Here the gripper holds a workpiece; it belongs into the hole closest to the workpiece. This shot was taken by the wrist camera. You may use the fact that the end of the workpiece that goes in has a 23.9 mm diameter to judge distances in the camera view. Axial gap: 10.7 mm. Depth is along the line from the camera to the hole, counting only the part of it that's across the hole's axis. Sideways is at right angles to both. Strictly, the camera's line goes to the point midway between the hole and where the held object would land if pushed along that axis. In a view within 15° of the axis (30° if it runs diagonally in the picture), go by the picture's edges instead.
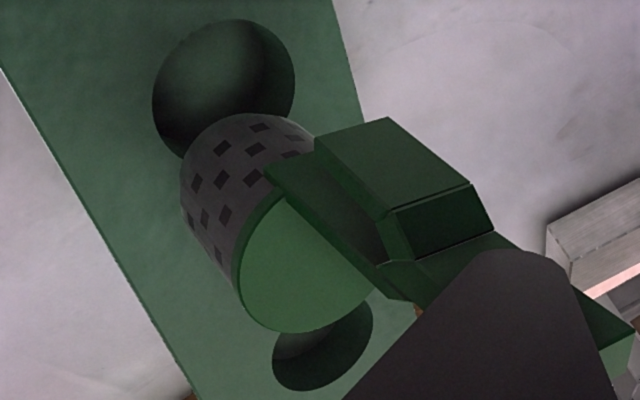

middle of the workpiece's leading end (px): [237, 171]
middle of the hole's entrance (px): [227, 96]
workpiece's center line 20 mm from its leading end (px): [296, 230]
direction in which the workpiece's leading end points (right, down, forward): [-0.50, -0.44, 0.75]
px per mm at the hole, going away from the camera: 5.2
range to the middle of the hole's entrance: 12.8 cm
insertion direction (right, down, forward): [-0.51, -0.44, 0.74]
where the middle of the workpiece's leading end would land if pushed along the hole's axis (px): [211, 146]
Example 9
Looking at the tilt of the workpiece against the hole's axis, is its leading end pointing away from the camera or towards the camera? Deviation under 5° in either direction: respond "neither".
neither
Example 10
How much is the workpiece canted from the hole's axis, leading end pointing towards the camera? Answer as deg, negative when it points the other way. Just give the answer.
0
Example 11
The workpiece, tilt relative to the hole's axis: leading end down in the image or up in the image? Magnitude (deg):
1° up
